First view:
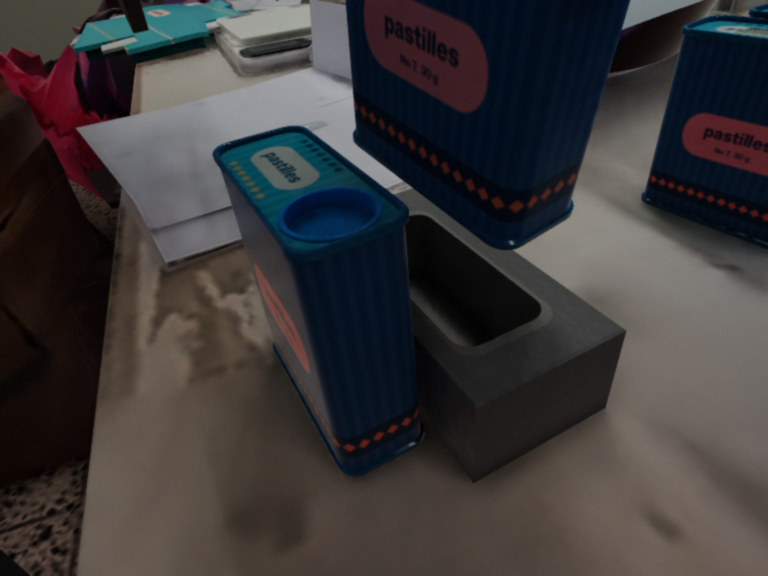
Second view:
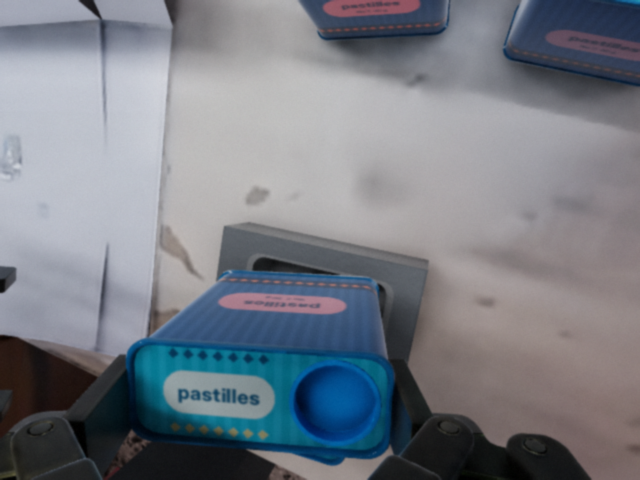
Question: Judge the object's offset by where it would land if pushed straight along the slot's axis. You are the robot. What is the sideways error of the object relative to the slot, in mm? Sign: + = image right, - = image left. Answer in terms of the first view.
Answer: +5.7 mm

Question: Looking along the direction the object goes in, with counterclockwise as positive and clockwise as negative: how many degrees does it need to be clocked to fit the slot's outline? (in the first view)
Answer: -8°

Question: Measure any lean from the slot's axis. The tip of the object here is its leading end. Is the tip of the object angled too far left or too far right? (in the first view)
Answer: Too far left

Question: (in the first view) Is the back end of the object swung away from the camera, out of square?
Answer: No

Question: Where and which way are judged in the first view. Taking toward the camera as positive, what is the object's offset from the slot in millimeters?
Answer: -2.7 mm

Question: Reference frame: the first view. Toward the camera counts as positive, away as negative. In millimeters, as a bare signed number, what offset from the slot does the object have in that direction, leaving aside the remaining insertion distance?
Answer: -2.7

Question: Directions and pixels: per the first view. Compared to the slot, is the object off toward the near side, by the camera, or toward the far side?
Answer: Toward the far side, 2.7 mm.
